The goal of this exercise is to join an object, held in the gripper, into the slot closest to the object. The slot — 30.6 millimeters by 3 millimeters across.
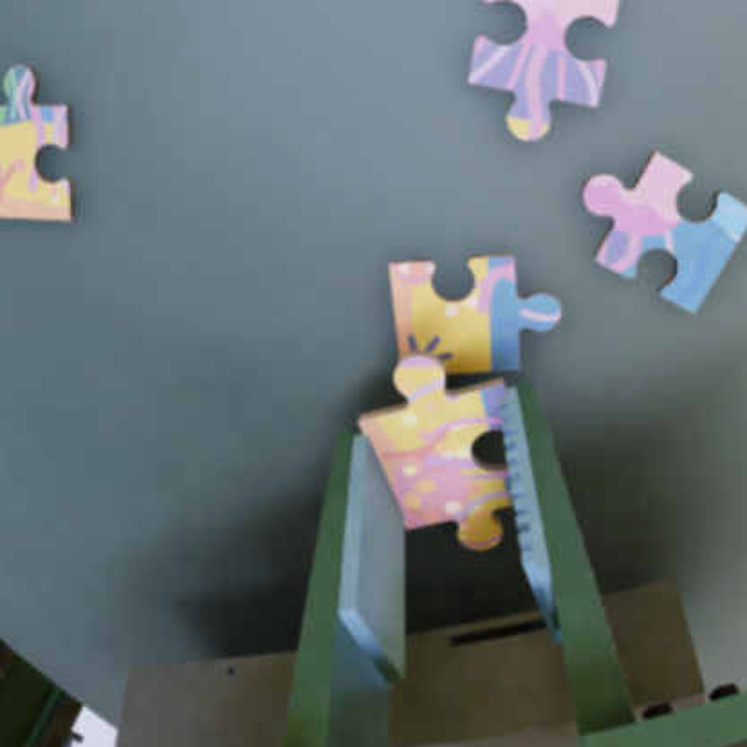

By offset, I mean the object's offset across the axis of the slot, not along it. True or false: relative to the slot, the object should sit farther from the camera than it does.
False
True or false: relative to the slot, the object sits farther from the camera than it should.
True
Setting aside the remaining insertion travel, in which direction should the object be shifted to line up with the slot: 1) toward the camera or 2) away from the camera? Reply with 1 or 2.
1
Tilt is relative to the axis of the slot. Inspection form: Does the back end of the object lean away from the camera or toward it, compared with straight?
The back end leans 13° away from the camera.
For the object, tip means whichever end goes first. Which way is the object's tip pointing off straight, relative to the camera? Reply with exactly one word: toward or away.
toward
